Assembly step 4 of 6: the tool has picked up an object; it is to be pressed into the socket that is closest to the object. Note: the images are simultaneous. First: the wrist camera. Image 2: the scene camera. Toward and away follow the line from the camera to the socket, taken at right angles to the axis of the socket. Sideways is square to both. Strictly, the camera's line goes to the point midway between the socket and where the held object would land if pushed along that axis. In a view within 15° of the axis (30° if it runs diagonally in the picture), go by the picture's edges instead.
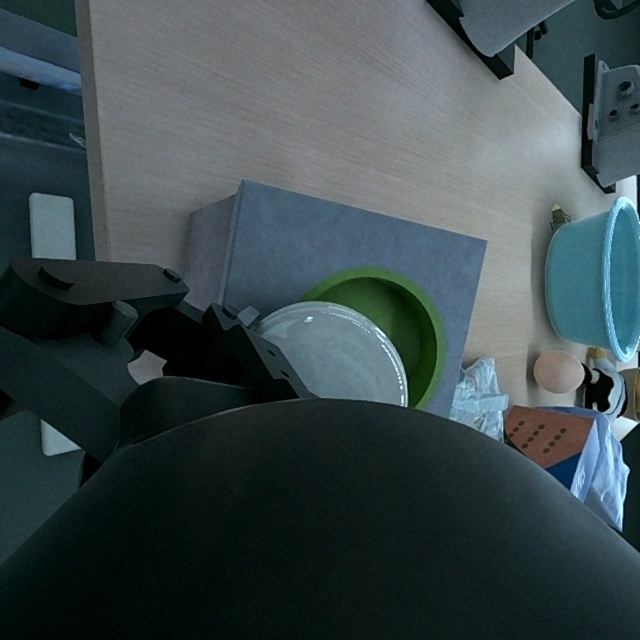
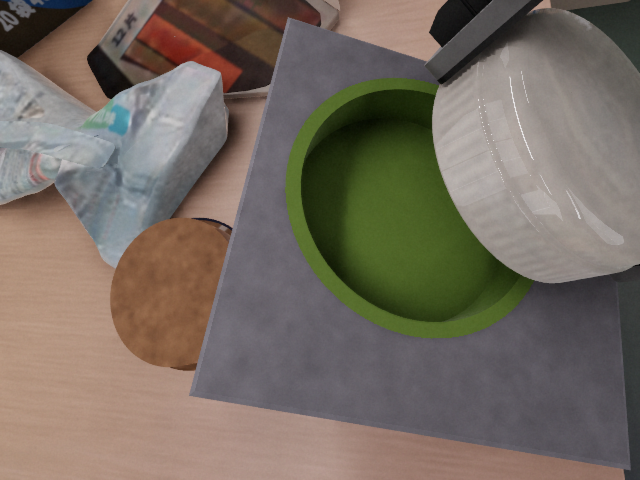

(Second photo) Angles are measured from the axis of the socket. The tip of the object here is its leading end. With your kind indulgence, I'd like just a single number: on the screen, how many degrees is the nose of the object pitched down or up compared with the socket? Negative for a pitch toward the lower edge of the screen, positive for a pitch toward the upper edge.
+9°

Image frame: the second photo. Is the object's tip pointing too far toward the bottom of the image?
No
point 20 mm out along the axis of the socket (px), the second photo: [459, 165]
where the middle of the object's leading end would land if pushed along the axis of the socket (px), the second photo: [499, 181]
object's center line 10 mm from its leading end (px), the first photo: [316, 391]
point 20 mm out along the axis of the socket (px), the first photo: [384, 368]
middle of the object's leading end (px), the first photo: [315, 384]

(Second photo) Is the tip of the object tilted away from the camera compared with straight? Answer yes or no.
no

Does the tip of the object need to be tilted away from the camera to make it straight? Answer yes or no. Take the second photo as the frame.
yes
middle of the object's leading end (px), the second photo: [523, 164]
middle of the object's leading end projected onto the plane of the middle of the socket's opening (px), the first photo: [309, 377]
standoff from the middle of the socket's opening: 11.2 mm
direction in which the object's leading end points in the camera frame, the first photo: [-0.02, -0.13, 0.99]
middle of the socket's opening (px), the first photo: [365, 357]

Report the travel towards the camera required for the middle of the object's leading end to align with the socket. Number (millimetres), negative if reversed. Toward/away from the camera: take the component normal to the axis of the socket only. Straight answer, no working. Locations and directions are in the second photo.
25.8

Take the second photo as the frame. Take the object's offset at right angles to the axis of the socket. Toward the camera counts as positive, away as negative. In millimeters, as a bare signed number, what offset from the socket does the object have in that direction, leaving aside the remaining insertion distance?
-25.8
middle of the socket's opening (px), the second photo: [423, 195]
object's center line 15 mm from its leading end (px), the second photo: [574, 140]
